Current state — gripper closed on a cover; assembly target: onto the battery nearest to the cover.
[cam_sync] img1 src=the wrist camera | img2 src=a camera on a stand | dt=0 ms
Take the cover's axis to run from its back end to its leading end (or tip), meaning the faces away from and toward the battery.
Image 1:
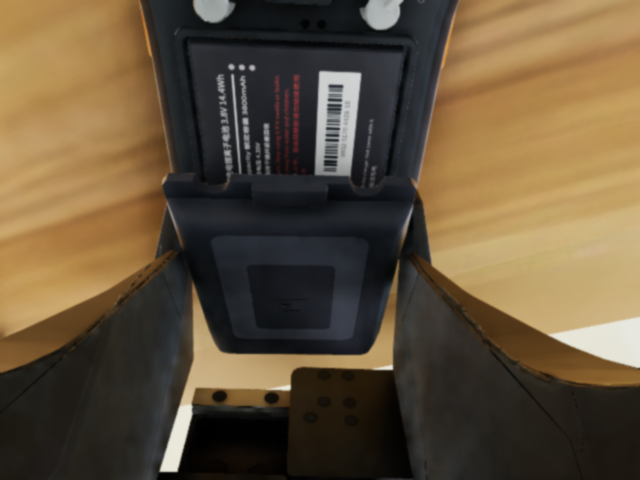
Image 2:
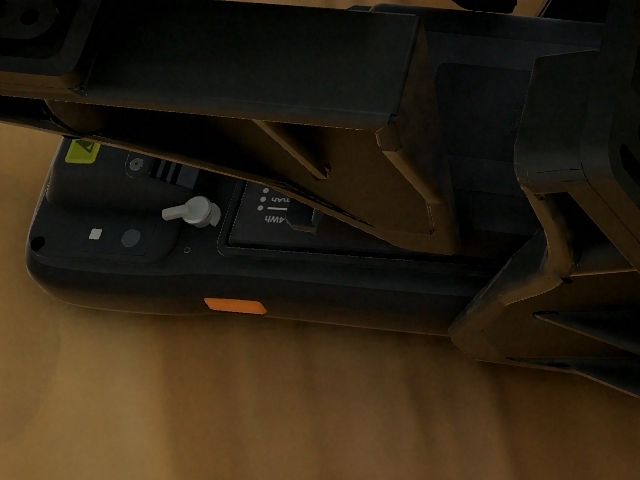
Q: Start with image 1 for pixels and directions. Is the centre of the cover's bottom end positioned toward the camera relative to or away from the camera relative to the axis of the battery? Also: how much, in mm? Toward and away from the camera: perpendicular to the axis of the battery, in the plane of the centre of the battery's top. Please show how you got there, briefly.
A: Image 1: leading end at (293, 274), battery at (296, 174)
Image 2: leading end at (519, 138), battery at (399, 157)
Let g be the gap along the axis, d the offset away from image 1's camera, and s the offset to the right in image 1
s ≈ 0.4 mm
In image 1 it looks 29.7 mm out along the axis: 0.64 g + 0.77 d = 29.7
In image 2 it looks -7.0 mm out along the axis: 0.61 g - 0.45 d + 0.65 s = -7.0
Solving: g = 10.3 mm, d = 30.0 mm
Final answer: away, 30.0 mm

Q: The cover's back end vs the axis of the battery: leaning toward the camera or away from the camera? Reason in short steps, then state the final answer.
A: If it were straight, the cover would be seen about 50° from end-on
It's seen about 59° from end-on
Its back end leans 59 - 50 = 9° away from the camera, so its leading end points toward the camera
Final answer: away

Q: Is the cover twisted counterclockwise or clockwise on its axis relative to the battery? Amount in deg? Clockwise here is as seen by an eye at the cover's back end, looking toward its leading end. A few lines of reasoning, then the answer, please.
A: Across its leading end, its midline runs from (192, 273) to (392, 275)
Matched to the battery, that would run from (192, 271) to (392, 277)
So it's rolled about 1° counterclockwise
Final answer: counterclockwise, 1°
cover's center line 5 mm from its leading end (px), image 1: (292, 289)
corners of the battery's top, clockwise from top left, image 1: (186, 42), (409, 53), (371, 265), (216, 260)
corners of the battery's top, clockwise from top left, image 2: (283, 64), (578, 74), (535, 265), (224, 238)
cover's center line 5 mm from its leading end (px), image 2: (518, 125)
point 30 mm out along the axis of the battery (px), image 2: (364, 78)
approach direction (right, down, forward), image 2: [0.30, 0.51, 0.81]
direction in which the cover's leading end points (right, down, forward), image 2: [0.15, 0.50, 0.85]
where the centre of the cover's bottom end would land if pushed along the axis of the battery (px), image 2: (528, 165)
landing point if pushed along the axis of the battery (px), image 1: (294, 249)

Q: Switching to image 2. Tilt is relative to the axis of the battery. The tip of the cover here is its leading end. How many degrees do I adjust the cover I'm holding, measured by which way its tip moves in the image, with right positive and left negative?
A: 8°

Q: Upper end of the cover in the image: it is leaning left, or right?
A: right
